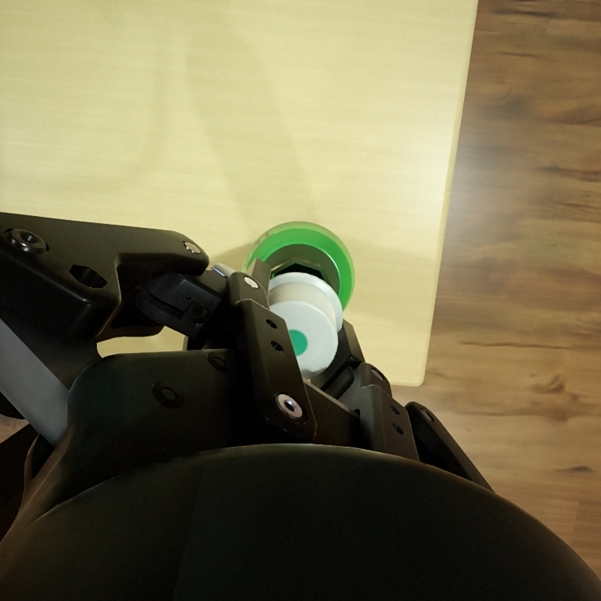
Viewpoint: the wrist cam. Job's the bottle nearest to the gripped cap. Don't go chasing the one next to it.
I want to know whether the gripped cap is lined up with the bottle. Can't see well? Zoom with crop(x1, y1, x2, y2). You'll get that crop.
crop(220, 220, 420, 420)
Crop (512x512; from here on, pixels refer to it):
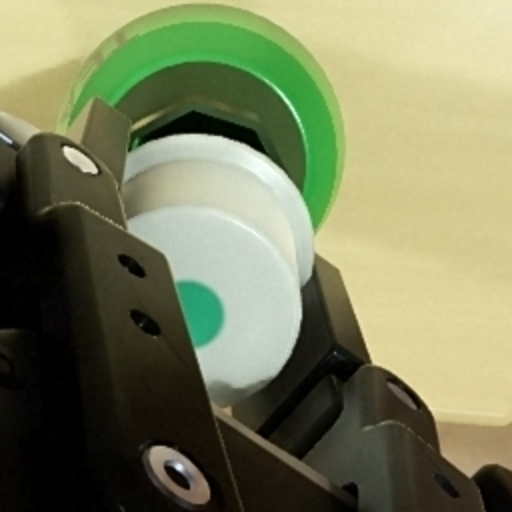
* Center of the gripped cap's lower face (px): (194, 247)
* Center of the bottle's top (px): (200, 195)
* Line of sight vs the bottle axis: 8.3°

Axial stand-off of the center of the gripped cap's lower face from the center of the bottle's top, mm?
Hard to tell when looking along the axis: roughly 2 to 19 mm. A look from the side would help.
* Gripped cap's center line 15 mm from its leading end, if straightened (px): (193, 268)
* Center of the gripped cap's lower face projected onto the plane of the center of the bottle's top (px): (194, 241)

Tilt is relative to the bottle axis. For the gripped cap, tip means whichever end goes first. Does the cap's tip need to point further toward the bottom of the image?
Yes

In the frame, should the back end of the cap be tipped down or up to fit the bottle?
up

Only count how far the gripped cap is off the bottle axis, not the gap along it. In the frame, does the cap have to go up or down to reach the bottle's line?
It has to go up in the frame.

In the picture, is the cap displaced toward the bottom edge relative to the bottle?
Yes

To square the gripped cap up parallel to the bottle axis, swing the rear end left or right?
Right
